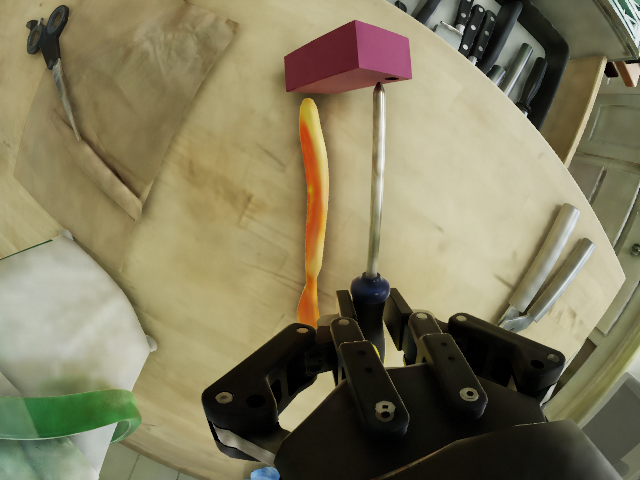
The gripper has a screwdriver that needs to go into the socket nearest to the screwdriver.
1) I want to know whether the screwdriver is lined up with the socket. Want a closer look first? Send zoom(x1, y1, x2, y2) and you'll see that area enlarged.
zoom(330, 50, 430, 150)
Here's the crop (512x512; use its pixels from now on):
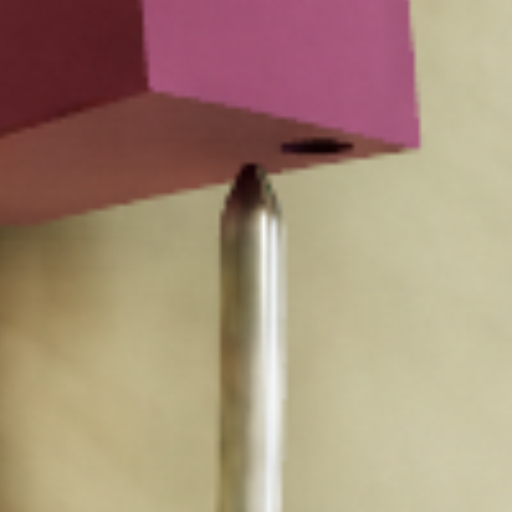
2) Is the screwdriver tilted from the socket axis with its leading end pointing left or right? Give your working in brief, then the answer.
Leading end at [252, 165]
20 mm back along its center line: [251, 375]
If it were straight, that would be at [263, 375]
The difference has a component of 12.0 px left
At about 10.9 px/mm, that's 12.0 / 10.9 = 1.1 mm
Its tail end leans asin(1.1 / 20) = 3° that way, so its leading end points right
Answer: right
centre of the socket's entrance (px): [316, 147]
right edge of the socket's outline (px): [354, 147]
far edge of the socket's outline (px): [316, 154]
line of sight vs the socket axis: 78 degrees
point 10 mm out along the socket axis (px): [323, 251]
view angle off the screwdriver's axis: 78 degrees
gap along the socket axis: 1.6 mm
